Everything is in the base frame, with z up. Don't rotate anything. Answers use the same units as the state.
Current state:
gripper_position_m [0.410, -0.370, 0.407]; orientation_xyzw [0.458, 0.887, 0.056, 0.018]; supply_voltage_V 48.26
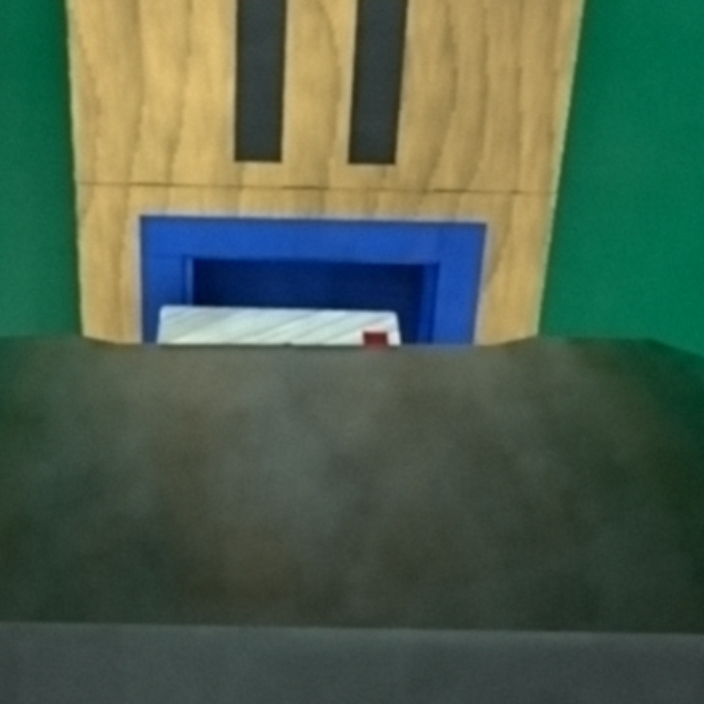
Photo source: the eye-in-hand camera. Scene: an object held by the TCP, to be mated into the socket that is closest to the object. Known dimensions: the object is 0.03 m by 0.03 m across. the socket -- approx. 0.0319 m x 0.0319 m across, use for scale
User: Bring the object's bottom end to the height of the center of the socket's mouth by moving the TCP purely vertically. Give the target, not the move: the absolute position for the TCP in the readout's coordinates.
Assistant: [0.410, -0.370, 0.404]

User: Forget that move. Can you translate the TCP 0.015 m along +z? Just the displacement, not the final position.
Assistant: [0.000, 0.000, 0.015]
